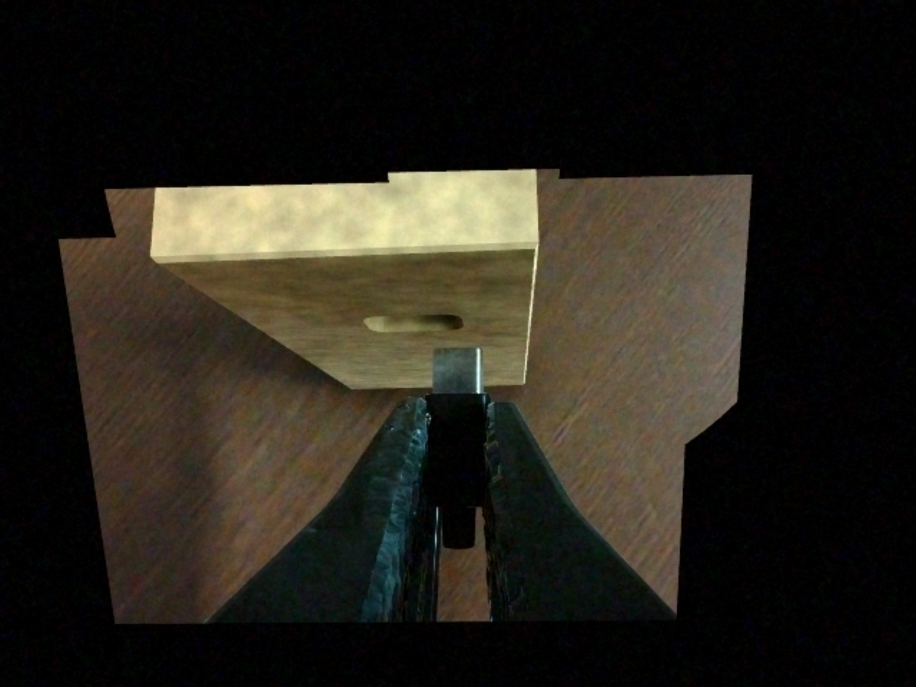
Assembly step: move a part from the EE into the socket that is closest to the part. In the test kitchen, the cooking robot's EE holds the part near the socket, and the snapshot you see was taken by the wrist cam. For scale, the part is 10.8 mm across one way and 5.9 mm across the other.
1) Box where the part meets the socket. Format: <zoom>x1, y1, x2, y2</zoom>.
<zoom>310, 210, 670, 570</zoom>
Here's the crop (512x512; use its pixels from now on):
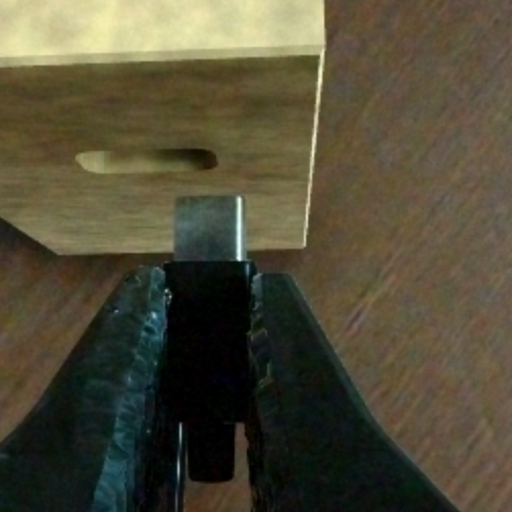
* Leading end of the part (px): [209, 196]
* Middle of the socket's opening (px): [147, 161]
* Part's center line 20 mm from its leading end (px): [210, 374]
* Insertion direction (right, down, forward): [-0.01, -0.98, 0.20]
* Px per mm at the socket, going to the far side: 2.0
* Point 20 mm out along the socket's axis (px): [148, 335]
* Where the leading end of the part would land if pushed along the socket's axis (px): [209, 159]
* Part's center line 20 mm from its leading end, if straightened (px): [212, 374]
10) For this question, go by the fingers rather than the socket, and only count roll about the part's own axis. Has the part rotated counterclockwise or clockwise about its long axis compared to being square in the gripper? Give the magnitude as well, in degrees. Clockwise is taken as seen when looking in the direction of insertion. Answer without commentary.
Counterclockwise, 6°
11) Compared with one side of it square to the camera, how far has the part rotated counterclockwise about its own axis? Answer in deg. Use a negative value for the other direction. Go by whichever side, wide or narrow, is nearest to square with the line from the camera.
8
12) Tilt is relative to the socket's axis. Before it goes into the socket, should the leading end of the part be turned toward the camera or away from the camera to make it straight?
away
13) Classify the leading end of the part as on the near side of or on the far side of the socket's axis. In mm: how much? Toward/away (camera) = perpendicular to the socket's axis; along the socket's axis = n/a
Near side, 0.6 mm
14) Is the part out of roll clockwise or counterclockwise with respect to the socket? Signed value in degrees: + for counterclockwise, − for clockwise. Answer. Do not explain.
3
